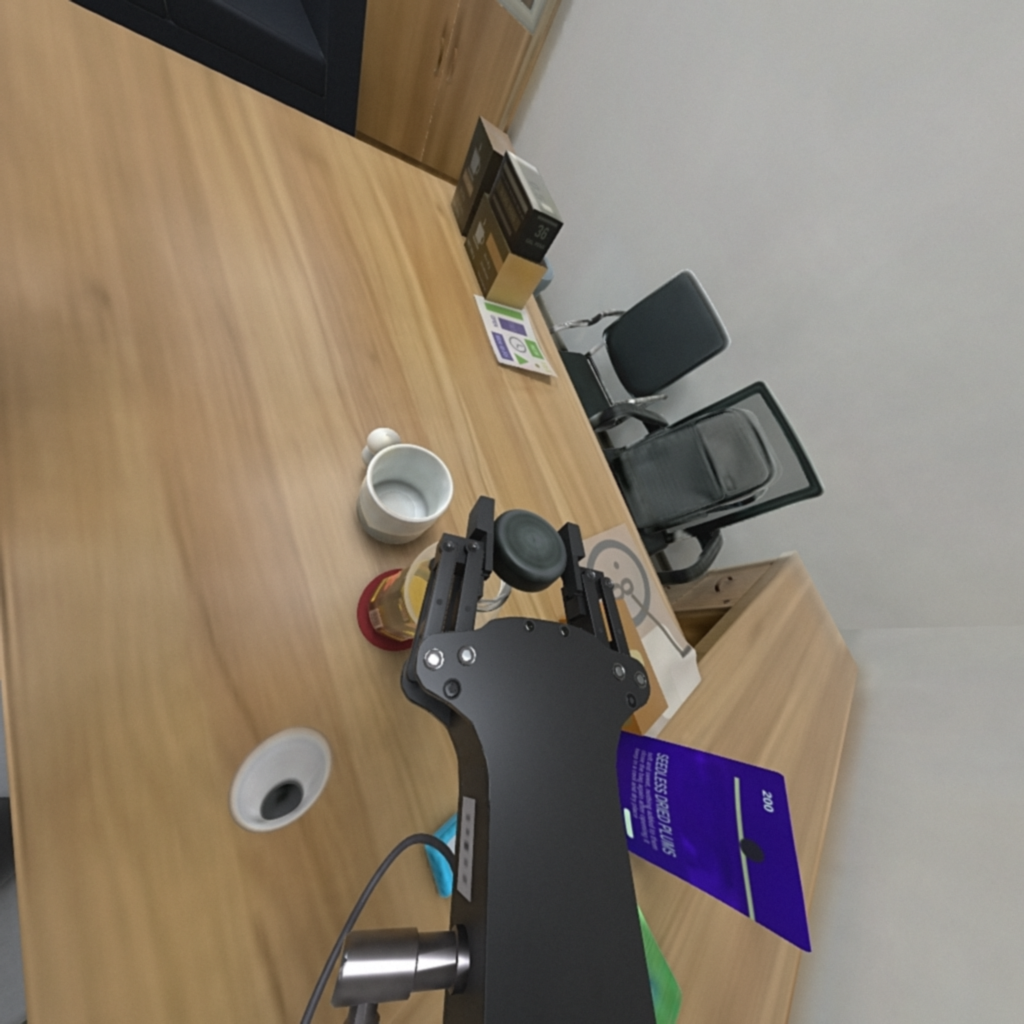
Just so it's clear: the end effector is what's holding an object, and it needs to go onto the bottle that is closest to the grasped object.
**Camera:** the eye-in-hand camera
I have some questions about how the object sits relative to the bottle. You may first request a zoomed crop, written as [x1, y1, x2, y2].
[400, 480, 570, 650]
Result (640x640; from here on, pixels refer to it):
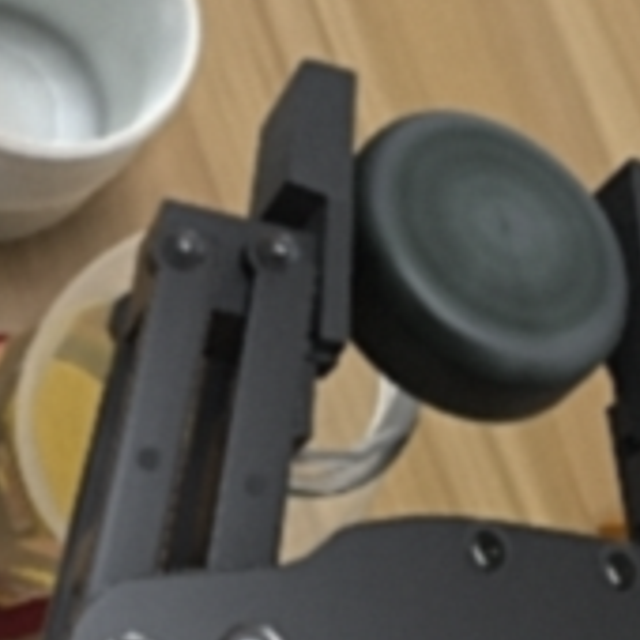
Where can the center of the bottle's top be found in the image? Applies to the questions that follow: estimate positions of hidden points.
(339, 347)
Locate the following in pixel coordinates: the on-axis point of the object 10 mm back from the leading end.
(493, 238)
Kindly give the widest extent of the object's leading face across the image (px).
316
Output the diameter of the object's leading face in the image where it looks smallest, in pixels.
222
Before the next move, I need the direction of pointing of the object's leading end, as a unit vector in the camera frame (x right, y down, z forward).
[-0.48, 0.60, 0.64]
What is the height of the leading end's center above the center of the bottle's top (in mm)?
37.2
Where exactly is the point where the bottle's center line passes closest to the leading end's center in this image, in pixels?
(467, 297)
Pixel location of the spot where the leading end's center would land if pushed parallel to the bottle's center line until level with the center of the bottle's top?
(328, 331)
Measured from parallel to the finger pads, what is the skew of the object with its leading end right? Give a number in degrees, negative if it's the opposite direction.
-0.8
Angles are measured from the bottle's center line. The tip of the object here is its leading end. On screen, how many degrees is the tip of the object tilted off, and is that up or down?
16.8°, down
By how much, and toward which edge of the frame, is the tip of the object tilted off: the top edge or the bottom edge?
16.8° toward the bottom edge
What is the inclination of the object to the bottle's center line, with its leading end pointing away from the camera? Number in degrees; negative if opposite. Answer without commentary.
-7.2
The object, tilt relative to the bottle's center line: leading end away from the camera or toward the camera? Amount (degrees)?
7.2 degrees toward
